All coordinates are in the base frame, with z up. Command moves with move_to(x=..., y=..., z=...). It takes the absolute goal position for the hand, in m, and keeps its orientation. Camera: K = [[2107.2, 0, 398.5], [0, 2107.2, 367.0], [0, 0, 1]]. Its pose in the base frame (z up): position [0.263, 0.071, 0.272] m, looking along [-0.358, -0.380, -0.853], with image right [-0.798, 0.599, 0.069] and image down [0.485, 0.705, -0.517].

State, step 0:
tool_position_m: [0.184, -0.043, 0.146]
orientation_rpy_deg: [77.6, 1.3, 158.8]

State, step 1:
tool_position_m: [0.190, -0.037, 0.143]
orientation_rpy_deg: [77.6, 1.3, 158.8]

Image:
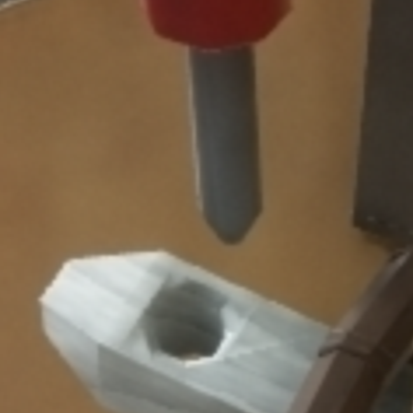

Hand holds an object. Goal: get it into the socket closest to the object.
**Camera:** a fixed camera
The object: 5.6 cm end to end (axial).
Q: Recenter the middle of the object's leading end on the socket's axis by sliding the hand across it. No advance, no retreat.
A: move_to(x=0.199, y=-0.032, z=0.143)
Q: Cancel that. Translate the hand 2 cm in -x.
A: move_to(x=0.170, y=-0.037, z=0.143)
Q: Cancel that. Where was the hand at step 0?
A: [0.184, -0.043, 0.146]
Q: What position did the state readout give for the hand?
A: [0.190, -0.037, 0.143]
